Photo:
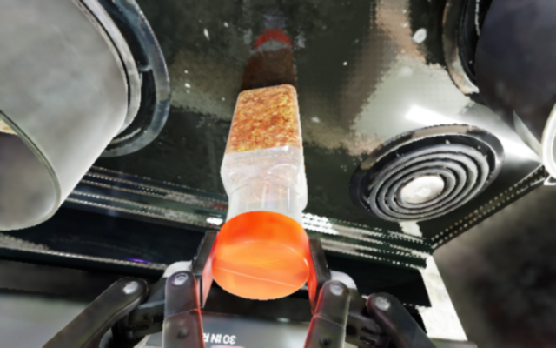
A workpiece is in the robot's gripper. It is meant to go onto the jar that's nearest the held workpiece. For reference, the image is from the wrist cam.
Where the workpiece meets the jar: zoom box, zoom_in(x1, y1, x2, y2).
zoom_in(190, 160, 330, 300)
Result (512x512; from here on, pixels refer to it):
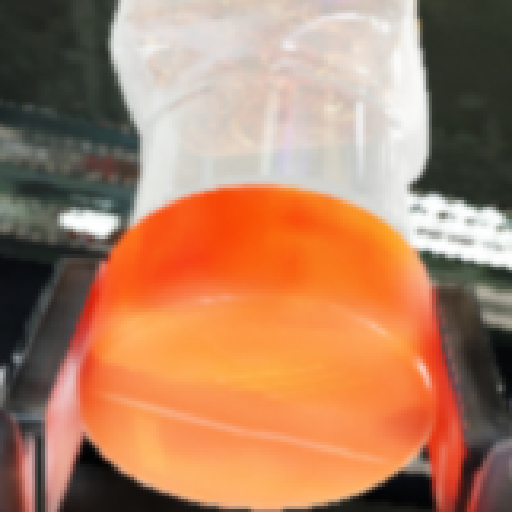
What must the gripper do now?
Tilt the workpiece's back end 9.9° away from the camera, pivoting on its leading end. Then guide it straight on.
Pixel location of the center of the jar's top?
(270, 261)
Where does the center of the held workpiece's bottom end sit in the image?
(266, 301)
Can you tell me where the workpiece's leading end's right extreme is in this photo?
(429, 310)
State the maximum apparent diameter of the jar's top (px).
287
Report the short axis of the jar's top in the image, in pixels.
154
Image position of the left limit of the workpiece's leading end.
(101, 292)
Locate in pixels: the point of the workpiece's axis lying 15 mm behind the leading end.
(260, 378)
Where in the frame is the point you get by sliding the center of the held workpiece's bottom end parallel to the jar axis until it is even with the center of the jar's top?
(268, 261)
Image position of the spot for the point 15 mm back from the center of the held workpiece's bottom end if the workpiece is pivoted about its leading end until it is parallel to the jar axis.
(261, 386)
